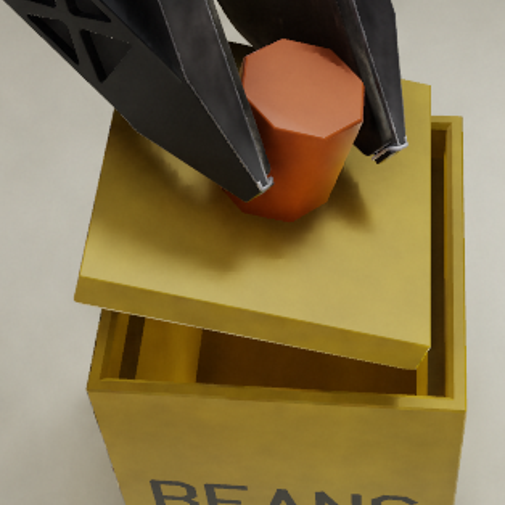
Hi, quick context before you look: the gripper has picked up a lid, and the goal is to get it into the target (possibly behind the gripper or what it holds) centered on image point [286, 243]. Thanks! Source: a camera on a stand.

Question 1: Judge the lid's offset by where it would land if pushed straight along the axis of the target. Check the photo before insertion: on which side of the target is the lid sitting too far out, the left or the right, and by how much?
The left, 3.5 mm

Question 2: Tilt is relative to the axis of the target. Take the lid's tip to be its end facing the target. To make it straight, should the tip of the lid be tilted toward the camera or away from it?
The tip should be tilted 1.5° toward the camera.

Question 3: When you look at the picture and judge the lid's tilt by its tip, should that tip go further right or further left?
The tip should go further right.

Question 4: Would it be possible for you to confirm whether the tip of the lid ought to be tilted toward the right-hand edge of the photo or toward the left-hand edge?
It ought to be tilted toward the right-hand edge.

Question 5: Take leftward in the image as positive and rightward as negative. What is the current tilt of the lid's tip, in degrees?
16.1°
